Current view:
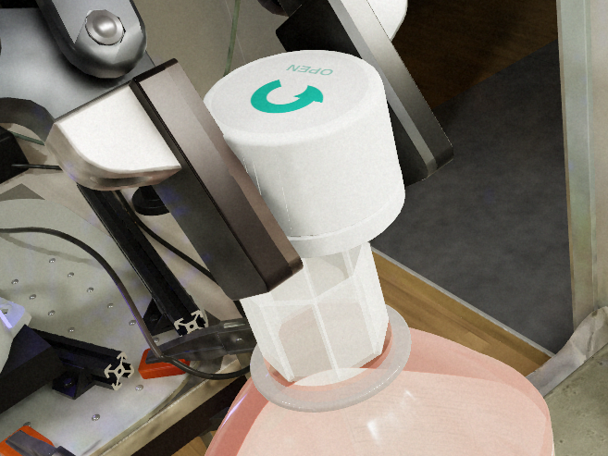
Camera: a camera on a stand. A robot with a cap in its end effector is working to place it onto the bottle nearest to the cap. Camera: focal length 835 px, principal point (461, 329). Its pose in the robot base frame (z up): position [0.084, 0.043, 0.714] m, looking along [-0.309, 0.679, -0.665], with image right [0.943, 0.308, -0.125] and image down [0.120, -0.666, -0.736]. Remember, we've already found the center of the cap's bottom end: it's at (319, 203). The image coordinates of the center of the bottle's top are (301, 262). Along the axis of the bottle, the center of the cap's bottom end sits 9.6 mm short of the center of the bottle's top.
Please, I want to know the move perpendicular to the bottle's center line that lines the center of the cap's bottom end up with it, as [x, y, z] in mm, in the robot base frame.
[-3.6, -5.8, 0.0]
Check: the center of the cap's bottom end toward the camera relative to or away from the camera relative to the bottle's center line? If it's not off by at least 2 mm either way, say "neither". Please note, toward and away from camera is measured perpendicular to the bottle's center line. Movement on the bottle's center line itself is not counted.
Away
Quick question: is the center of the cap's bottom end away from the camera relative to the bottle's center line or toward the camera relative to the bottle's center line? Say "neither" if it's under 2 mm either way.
Away
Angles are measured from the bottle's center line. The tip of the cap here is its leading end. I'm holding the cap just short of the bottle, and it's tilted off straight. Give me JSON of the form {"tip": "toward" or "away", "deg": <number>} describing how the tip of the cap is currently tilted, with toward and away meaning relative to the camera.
{"tip": "away", "deg": 4}
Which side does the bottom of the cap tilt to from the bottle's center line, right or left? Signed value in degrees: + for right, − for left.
-1
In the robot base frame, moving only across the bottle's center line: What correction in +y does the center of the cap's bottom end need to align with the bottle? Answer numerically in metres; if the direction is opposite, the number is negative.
-0.006
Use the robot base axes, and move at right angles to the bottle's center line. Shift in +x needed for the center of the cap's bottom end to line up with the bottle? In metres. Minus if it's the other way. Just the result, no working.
-0.004
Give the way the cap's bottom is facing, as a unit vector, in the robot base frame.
[-0.05, 0.04, -1.00]
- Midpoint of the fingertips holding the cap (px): (347, 231)
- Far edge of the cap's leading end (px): (304, 158)
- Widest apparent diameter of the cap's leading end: 173 px
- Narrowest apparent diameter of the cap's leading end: 99 px
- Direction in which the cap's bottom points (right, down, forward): [0.09, 0.70, 0.71]
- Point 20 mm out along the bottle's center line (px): (272, 170)
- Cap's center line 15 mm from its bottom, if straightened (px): (298, 130)
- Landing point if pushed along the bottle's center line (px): (331, 245)
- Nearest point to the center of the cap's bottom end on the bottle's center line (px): (287, 220)
